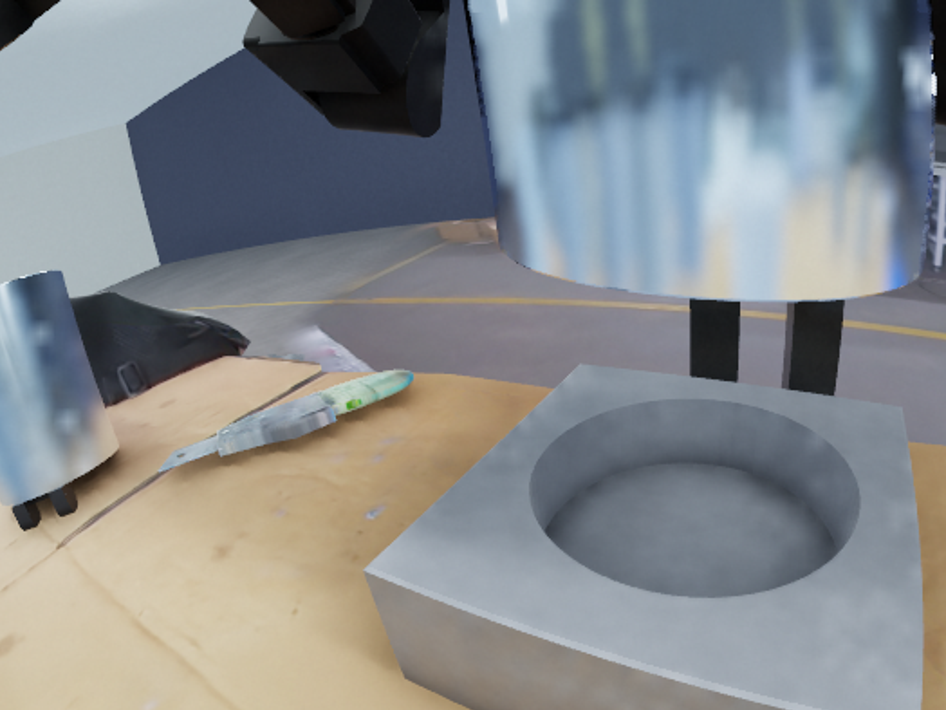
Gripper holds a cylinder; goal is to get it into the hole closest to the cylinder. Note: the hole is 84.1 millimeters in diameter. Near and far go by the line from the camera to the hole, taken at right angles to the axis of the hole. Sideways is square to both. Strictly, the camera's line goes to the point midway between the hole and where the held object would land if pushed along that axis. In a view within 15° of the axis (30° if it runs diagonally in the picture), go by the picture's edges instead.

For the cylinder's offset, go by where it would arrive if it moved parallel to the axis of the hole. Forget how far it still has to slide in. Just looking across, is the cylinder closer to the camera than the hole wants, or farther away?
closer

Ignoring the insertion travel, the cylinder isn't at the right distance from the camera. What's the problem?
It's too close to the camera.

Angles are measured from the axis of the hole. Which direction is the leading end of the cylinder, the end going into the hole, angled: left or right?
left

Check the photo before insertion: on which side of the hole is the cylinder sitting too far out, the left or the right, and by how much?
The right, 2.7 mm

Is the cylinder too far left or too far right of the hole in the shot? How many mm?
Right, 2.7 mm

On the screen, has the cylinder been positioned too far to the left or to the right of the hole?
It has been positioned too far to the right.

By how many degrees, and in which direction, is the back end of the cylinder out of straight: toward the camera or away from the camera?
3°, toward the camera

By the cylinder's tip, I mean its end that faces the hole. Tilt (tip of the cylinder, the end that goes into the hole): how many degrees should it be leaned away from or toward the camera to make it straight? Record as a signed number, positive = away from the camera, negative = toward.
-3°

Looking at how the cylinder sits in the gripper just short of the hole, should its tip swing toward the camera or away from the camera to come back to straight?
Its tip should swing 3° toward the camera.
